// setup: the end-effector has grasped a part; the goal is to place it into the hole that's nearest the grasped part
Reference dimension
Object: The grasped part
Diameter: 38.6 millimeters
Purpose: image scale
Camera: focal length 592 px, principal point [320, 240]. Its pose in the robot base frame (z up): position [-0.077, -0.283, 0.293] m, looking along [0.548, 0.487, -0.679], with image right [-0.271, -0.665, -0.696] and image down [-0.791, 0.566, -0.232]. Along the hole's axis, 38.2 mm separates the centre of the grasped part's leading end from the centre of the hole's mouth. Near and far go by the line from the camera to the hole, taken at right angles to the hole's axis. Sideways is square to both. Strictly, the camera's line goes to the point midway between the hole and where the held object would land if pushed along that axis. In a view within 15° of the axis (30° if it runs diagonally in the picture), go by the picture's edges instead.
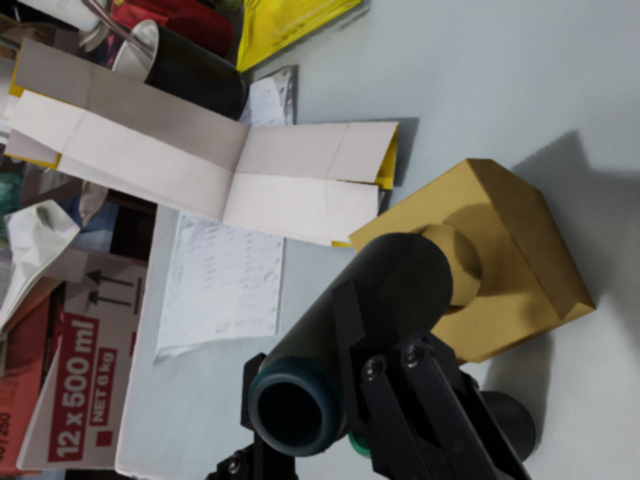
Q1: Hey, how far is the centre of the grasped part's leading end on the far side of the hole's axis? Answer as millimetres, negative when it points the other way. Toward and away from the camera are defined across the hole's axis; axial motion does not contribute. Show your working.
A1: Leading end at [406, 275], hole at [435, 270]
Gap along the axis ≈ 38.2 mm
Pushed straight in, it lands at [442, 262]
Its miss has a component of 8.8 px toward the camera
Scale that way ≈ 2.12 px/mm
Offset = 8.8 / 2.12 = 4.2 mm
Answer: -4.2
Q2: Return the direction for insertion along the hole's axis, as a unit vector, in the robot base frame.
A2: [0.40, 0.00, -0.92]
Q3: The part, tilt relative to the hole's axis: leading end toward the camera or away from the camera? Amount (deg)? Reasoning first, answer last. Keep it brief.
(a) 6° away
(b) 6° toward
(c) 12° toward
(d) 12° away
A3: Leading end at [406, 275]
50 mm back along its center line: [367, 322]
If it were straight, that would be at [342, 300]
The difference has a component of 13.4 px toward the camera
At about 2.73 px/mm, that's 13.4 / 2.73 = 4.9 mm
Its tail end leans asin(4.9 / 50) = 6° that way, so its leading end points away from the camera
Answer: a
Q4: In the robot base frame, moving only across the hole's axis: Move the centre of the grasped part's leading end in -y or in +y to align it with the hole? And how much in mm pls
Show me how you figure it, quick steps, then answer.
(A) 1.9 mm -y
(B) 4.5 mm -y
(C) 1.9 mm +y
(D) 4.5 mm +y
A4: Move down in the image ≈ 2.1 mm, along [-0.89, 0.23, -0.39]
Move away from the camera ≈ 4.1 mm, along [0.21, 0.97, 0.09]
y: 2.1 × 0.23 + 4.1 × 0.97 = 4.5 mm
Answer: D
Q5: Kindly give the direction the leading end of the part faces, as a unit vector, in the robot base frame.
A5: [0.58, 0.05, -0.82]
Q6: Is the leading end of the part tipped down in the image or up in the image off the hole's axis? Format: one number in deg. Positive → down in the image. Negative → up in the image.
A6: -10
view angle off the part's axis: 22°
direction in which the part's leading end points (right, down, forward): [0.38, -0.23, 0.90]
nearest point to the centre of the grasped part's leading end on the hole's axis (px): [400, 284]
